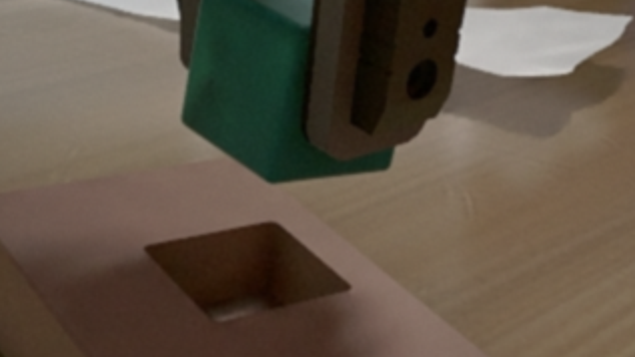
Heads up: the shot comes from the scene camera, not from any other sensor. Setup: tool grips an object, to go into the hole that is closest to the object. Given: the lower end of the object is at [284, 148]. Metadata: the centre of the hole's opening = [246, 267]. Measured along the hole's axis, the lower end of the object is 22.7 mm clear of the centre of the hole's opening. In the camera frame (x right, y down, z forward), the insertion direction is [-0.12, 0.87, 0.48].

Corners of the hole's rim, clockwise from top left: [140, 246], [274, 220], [355, 289], [213, 323]
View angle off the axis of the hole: 60 deg
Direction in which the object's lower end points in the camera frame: [-0.21, 0.88, 0.42]
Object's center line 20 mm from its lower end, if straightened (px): [296, 35]
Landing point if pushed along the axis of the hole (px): [272, 264]
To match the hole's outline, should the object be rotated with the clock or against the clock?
with
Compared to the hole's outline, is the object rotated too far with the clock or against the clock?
against
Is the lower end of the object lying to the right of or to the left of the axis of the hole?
Right
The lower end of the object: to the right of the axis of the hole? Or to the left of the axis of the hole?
Right
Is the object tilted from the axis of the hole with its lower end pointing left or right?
Left
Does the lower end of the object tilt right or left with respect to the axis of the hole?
Left
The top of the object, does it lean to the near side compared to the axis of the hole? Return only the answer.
No
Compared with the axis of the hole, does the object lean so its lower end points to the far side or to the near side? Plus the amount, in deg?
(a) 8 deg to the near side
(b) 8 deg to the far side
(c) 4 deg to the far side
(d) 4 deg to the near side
d
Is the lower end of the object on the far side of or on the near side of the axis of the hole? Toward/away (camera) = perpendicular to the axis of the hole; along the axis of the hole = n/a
Far side
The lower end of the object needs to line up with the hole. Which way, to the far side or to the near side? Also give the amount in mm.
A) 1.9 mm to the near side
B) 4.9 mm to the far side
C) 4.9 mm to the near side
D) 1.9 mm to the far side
A
